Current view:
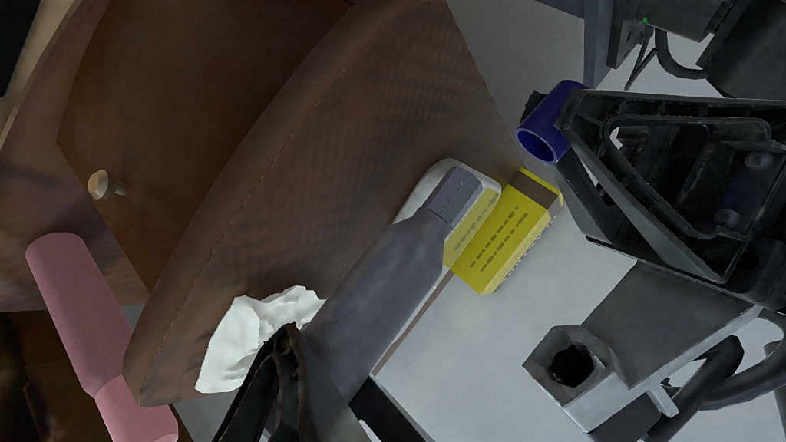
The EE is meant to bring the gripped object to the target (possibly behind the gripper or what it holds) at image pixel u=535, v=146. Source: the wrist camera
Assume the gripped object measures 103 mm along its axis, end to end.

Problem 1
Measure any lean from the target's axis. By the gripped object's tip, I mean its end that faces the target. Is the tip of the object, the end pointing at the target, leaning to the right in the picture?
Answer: No

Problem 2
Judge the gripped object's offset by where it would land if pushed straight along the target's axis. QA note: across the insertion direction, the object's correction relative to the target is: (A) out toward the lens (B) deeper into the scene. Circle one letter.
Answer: A

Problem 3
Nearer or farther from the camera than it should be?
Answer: farther

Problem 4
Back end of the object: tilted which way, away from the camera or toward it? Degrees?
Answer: Toward the camera, 7°

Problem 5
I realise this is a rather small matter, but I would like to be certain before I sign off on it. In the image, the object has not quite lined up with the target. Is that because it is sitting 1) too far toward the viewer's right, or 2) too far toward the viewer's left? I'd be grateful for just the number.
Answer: 2

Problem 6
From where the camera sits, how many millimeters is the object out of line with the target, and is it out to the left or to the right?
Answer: 10 mm, to the left

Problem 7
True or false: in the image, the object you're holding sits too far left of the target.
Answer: True
